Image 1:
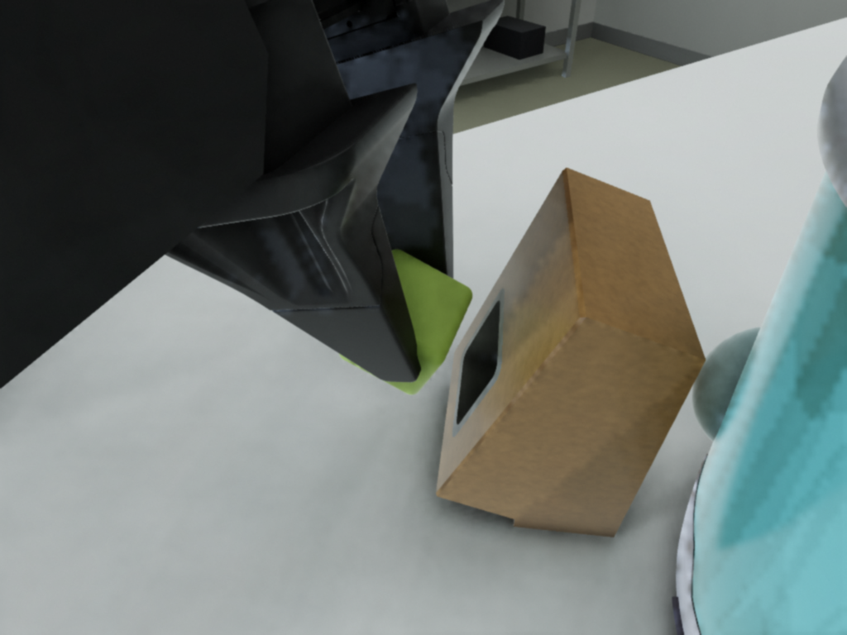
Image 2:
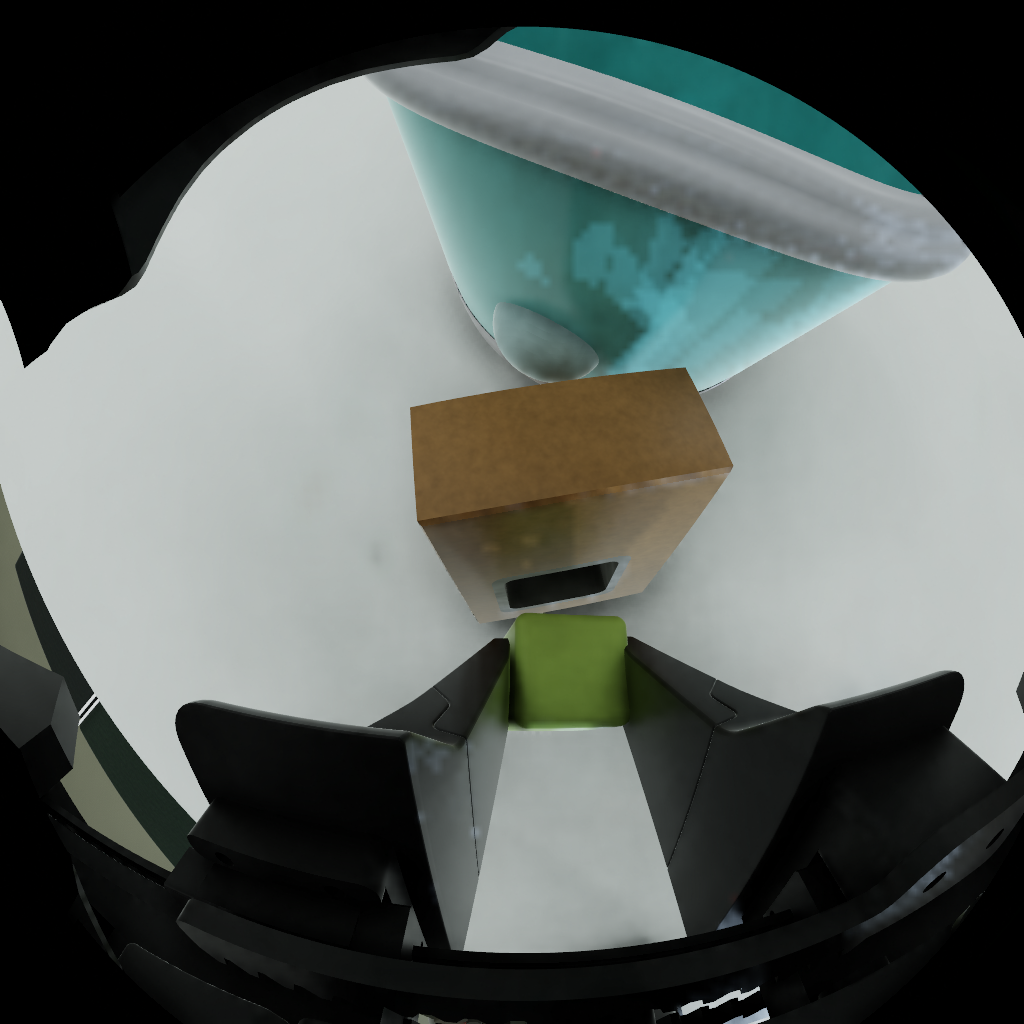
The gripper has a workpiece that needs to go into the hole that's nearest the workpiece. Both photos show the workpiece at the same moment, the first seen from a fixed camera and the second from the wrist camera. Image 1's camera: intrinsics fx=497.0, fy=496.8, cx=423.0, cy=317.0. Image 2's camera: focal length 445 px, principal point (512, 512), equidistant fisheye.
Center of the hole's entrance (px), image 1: (478, 362)
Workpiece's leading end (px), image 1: (445, 345)
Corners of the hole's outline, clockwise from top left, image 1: (500, 296), (496, 371), (455, 428), (463, 354)
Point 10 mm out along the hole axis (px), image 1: (444, 351)
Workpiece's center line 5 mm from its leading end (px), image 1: (429, 337)
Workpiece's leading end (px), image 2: (559, 626)
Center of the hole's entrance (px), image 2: (560, 587)
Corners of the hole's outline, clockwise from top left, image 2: (503, 581), (620, 559), (604, 591), (510, 609)
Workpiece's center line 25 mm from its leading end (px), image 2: (561, 725)
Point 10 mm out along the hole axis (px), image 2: (567, 624)
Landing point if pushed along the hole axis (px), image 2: (552, 589)
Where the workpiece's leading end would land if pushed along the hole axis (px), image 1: (478, 357)
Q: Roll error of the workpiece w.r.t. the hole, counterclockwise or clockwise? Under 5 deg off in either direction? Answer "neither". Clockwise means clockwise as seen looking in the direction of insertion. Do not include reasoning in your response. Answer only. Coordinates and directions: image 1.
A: Clockwise
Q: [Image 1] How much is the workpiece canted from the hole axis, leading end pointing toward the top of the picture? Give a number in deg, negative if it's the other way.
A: -9.8
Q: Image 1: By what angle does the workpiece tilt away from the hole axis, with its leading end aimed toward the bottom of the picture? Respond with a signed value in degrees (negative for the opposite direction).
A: 9.8
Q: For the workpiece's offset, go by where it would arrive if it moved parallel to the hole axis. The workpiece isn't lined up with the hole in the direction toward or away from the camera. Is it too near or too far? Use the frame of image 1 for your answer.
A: Too far
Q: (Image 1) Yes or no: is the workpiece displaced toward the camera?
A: No
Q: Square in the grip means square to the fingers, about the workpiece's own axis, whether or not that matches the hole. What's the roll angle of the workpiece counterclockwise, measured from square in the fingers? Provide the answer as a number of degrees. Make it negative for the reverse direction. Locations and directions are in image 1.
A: -10.6
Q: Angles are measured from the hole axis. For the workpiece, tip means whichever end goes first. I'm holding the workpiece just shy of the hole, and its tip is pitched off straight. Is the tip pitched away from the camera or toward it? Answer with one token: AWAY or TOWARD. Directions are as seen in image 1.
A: TOWARD
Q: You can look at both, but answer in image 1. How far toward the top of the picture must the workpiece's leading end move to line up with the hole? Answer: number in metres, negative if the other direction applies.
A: -0.0014
